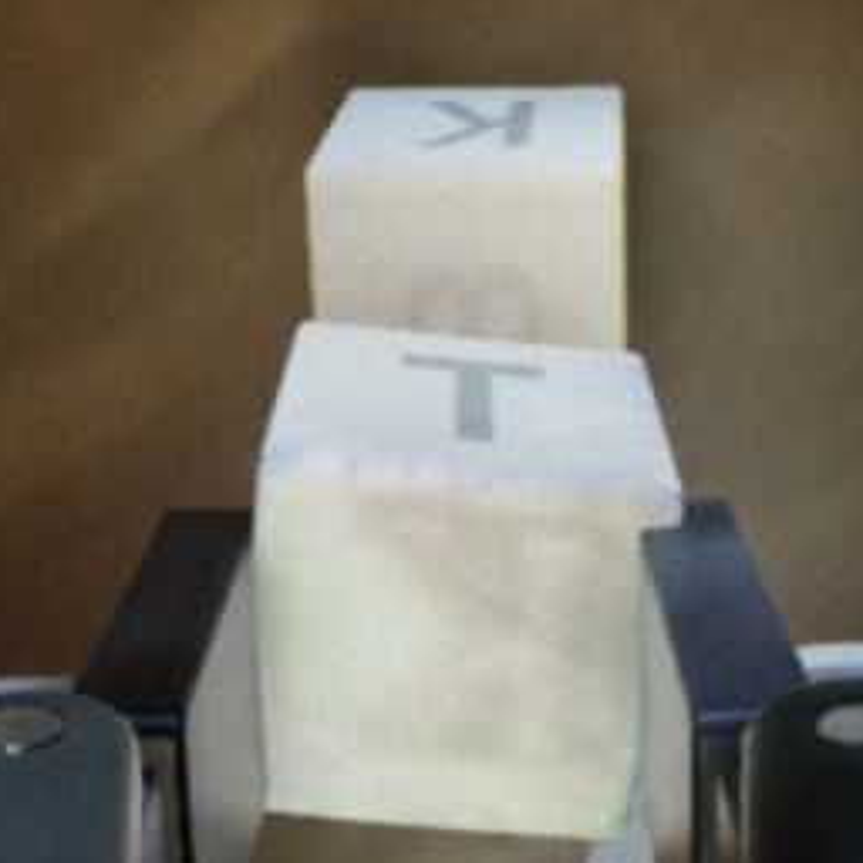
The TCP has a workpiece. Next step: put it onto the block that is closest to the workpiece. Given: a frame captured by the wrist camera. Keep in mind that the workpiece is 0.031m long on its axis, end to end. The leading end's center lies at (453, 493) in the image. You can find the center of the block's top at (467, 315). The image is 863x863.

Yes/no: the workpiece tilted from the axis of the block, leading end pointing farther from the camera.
Yes
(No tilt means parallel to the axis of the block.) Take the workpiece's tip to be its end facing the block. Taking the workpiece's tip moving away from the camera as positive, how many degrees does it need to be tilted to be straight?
-6°
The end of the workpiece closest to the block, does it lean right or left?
It leans left.
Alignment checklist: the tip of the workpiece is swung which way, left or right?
left
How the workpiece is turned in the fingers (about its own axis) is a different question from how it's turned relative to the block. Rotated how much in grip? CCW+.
-8°
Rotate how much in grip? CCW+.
+8°
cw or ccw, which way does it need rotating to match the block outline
ccw
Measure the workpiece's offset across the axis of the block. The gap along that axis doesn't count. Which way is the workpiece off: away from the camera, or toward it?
away
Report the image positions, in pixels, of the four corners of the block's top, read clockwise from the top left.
(300, 165), (625, 163), (627, 456), (320, 454)
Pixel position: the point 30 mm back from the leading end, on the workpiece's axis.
(453, 654)
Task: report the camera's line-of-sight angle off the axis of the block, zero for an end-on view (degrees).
23°
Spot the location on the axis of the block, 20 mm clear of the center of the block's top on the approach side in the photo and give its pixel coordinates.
(447, 406)
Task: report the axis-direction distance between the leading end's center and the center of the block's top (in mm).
15.0 mm
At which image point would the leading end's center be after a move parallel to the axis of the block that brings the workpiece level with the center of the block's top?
(466, 420)
